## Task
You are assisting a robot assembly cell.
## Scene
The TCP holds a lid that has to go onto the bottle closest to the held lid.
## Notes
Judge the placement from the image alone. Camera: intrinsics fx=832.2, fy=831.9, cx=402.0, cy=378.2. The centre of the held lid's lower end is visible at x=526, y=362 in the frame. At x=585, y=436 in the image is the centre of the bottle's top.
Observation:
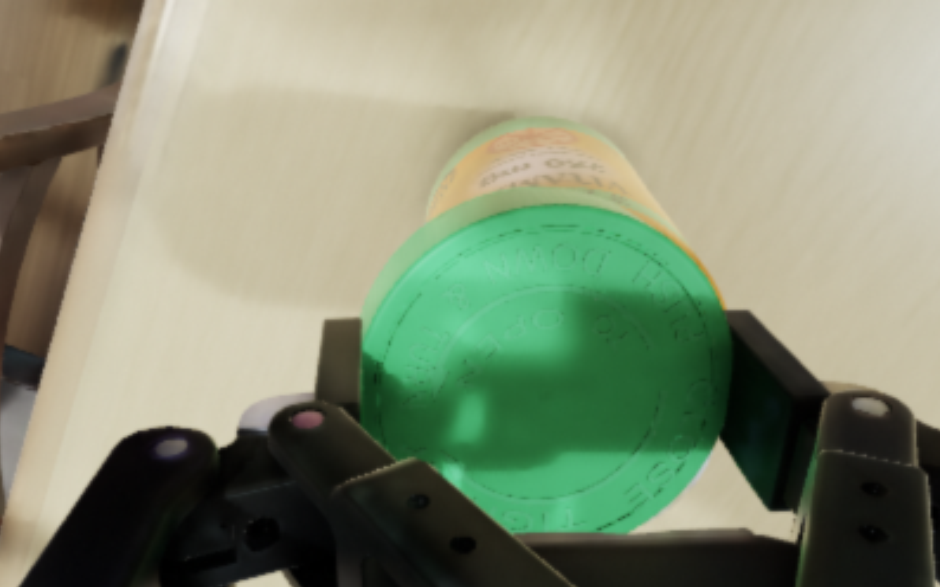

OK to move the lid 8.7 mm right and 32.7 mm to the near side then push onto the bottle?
No. That move goes the wrong way. Swing the lid's tail end 8° left and 3° to the far side, pivoting on its leading end. Shift the lid 8.7 mm right and 32.7 mm to the far side. Then slide it straight on.
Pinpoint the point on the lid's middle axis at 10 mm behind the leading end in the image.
x=536, y=381
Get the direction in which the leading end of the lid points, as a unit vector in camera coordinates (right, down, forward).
[-0.05, -0.37, 0.93]
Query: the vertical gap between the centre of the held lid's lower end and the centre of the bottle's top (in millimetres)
21.0
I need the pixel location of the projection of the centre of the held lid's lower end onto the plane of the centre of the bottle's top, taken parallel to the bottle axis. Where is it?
x=519, y=322
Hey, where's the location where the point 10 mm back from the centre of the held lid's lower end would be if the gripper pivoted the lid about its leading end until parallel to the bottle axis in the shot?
x=530, y=385
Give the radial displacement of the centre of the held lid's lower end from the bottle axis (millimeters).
33.8
